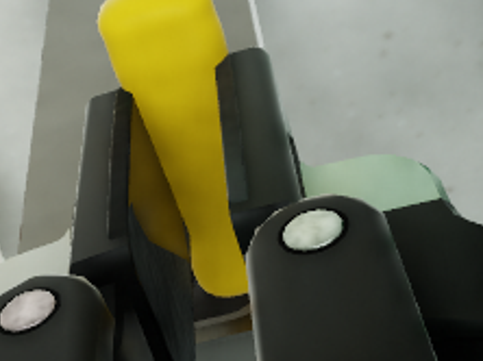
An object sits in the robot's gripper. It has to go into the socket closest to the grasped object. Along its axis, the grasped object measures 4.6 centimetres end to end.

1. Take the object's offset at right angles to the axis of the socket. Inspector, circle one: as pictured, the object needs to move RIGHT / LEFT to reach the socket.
Left

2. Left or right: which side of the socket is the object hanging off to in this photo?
right

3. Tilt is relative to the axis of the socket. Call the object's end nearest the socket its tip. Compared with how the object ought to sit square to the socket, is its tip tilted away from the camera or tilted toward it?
Toward it

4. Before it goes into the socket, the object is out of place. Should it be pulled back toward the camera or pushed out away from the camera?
Pushed out

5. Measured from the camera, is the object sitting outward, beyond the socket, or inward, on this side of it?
Inward
